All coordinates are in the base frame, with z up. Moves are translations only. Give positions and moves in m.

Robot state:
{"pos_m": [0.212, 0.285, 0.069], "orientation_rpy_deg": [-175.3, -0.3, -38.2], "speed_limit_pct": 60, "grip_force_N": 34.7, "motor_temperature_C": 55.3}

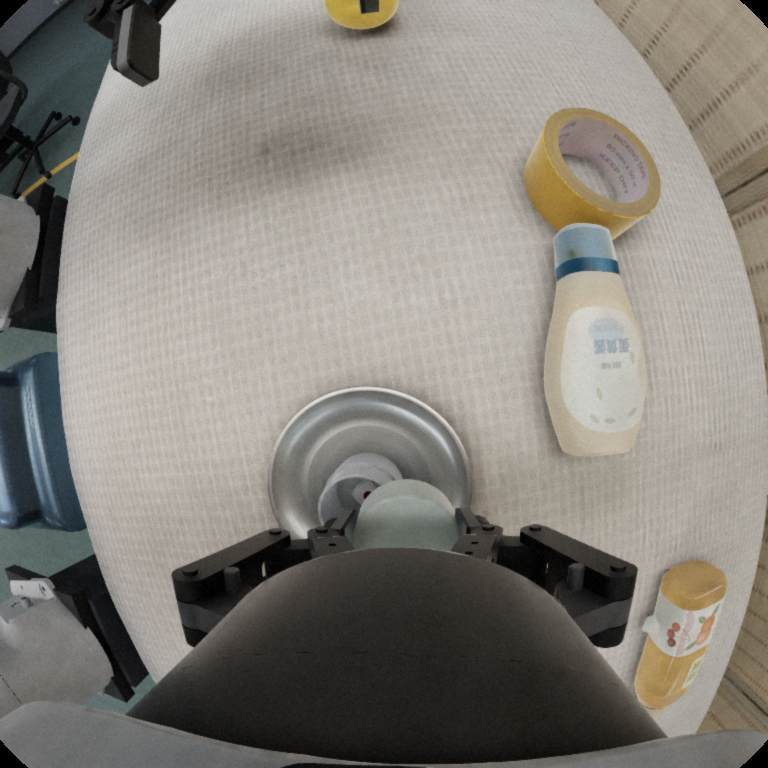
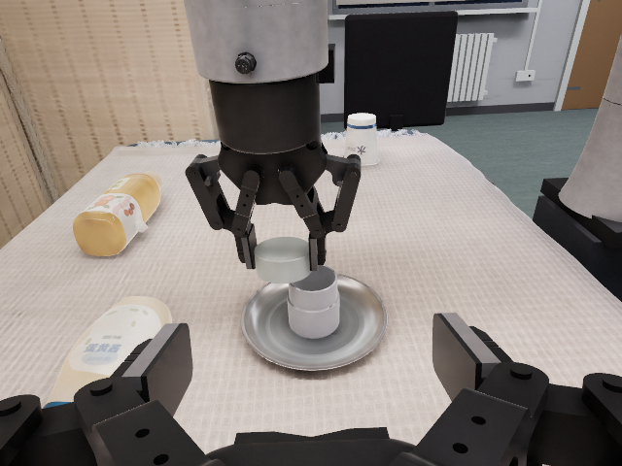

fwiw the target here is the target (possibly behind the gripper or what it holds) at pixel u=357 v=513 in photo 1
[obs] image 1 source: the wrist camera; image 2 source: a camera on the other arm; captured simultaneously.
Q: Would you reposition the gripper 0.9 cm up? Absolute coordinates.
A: [0.212, 0.285, 0.078]
